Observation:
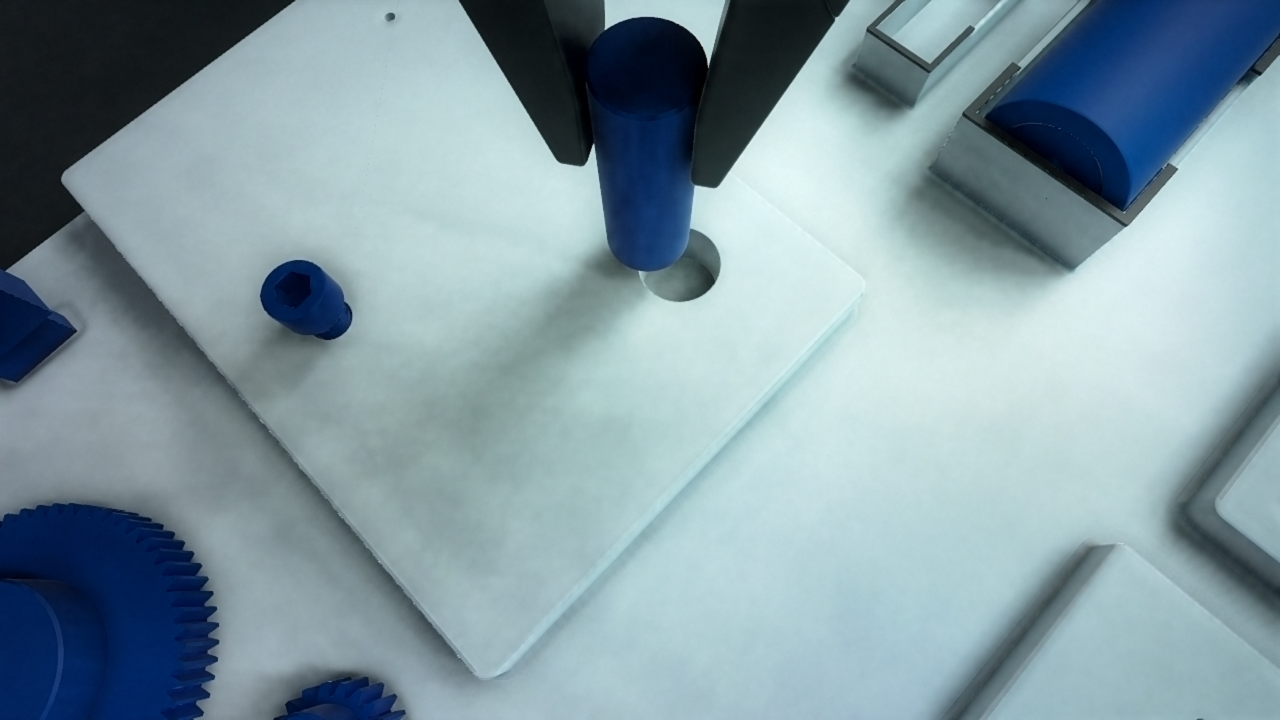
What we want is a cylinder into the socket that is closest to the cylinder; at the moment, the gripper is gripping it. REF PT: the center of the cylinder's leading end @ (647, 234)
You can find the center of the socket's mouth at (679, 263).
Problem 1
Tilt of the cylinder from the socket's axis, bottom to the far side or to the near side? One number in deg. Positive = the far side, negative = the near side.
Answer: 2

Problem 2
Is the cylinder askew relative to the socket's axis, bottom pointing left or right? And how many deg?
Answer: Left, 2 degrees

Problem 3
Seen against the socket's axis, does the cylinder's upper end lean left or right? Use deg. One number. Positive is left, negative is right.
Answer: -2

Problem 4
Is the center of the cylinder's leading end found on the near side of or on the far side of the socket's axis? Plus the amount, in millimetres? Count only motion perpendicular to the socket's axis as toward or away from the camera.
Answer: Far side, 2.7 mm

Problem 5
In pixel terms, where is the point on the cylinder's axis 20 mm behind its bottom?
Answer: (647, 181)

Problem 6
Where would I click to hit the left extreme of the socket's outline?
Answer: (638, 265)

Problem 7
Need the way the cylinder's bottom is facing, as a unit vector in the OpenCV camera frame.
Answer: [0.02, 0.28, 0.96]

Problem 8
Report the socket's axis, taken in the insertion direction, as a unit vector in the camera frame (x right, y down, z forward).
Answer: [0.05, 0.32, 0.95]

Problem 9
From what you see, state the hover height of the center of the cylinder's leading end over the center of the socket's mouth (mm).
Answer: 8.0 mm

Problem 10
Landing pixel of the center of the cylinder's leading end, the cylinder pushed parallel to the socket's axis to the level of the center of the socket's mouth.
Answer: (649, 253)

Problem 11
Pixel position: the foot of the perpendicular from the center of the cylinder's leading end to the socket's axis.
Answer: (679, 245)

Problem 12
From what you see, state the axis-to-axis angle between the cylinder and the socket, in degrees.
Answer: 3 degrees
